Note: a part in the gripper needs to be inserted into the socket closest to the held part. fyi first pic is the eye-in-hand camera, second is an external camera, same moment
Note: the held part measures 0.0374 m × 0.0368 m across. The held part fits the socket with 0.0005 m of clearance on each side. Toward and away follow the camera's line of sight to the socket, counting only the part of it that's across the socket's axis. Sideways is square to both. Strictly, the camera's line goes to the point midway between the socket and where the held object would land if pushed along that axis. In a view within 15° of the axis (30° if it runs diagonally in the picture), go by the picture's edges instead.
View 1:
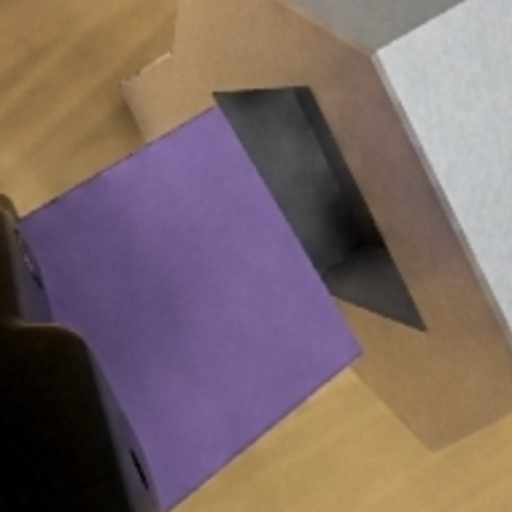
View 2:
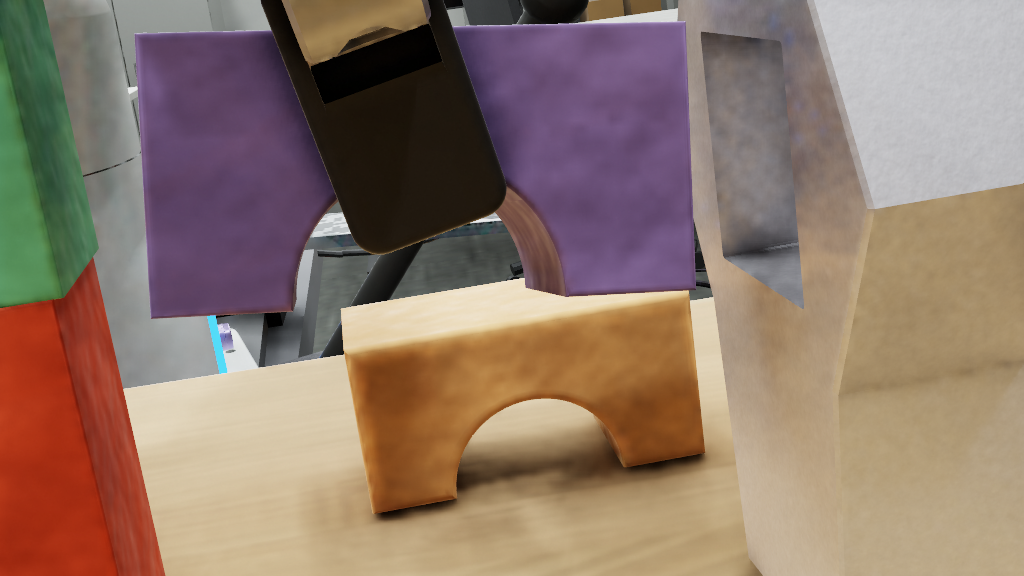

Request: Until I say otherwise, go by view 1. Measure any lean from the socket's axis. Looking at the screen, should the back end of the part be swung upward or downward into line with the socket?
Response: upward
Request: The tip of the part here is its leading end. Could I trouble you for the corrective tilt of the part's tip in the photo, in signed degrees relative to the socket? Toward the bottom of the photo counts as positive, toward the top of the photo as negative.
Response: +2°
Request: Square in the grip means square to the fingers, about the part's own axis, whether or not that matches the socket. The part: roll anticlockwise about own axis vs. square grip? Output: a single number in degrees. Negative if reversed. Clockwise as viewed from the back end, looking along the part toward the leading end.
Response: +14
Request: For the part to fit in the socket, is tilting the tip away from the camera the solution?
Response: No
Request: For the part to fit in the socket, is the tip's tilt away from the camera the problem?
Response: Yes
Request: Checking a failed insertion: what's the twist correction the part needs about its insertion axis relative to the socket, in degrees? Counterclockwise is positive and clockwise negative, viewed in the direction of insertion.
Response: -11°
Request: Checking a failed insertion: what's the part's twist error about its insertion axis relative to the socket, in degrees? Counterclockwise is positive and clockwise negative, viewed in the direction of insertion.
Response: 11°
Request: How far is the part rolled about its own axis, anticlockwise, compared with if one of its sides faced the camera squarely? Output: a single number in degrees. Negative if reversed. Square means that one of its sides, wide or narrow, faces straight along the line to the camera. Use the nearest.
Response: -7
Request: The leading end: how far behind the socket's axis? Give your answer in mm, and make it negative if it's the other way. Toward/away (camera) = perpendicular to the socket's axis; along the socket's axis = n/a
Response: -2
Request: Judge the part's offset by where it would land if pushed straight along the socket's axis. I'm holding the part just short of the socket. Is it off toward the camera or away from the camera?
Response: It's off toward the camera.
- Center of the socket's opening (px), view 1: (306, 198)
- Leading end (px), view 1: (234, 240)
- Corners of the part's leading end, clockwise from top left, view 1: (137, 154), (217, 103), (365, 354), (249, 352)
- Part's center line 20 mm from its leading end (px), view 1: (124, 314)
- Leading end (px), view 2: (658, 163)
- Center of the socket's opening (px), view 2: (748, 161)
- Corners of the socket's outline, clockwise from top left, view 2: (700, 31), (781, 41), (804, 310), (723, 257)
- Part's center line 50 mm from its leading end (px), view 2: (328, 176)
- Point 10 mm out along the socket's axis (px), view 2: (686, 171)
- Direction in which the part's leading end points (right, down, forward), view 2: [0.99, -0.05, 0.15]
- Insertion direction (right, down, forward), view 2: [0.98, -0.17, 0.12]
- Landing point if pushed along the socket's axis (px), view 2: (745, 149)
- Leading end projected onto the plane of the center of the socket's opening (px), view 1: (309, 194)
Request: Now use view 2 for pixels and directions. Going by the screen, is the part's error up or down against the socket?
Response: The error is up on the screen.
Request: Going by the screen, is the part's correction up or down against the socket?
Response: The correction is down on the screen.
